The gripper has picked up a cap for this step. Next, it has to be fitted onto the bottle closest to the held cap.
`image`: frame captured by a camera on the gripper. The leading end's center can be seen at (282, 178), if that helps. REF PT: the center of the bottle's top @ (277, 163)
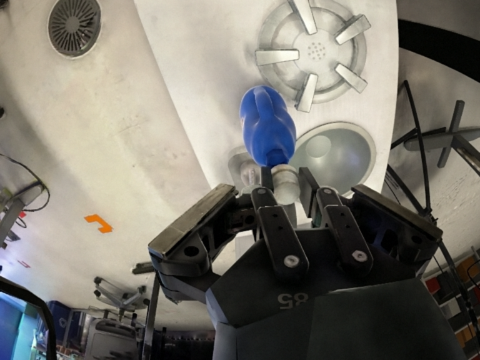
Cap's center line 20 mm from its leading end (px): (286, 191)
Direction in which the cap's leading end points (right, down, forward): [0.04, -0.45, 0.89]
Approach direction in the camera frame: [-0.04, -0.65, 0.76]
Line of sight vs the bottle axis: 38°
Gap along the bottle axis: 20 mm
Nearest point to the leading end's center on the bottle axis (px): (282, 178)
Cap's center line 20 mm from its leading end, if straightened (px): (287, 196)
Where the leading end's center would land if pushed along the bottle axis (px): (278, 163)

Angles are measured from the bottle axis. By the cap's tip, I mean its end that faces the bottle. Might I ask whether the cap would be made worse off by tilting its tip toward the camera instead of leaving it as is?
No

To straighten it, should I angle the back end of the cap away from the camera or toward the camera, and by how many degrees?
Away from the camera, 15 degrees
